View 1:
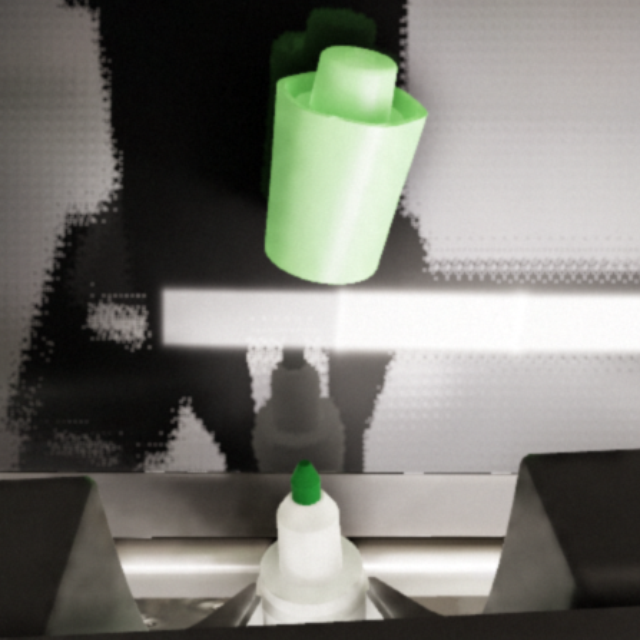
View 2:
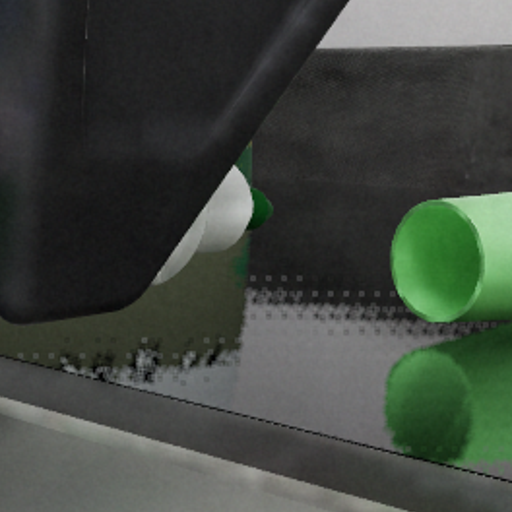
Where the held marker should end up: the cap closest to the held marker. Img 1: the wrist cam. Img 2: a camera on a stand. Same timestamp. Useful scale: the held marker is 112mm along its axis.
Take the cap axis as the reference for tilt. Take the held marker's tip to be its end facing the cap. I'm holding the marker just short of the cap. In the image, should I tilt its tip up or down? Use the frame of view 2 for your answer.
Up
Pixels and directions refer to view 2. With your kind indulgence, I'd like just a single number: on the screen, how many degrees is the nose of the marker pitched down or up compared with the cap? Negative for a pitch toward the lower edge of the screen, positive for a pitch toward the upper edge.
-3°
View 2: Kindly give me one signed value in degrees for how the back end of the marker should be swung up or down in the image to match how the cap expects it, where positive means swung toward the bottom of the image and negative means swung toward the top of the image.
+3°
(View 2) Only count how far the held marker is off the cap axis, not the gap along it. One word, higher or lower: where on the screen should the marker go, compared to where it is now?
lower
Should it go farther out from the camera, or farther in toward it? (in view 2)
Farther out from the camera, 3.0 mm.
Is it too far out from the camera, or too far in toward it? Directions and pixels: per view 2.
Too far in toward the camera, 3.0 mm.
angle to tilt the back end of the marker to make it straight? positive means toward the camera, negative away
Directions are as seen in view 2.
-13°
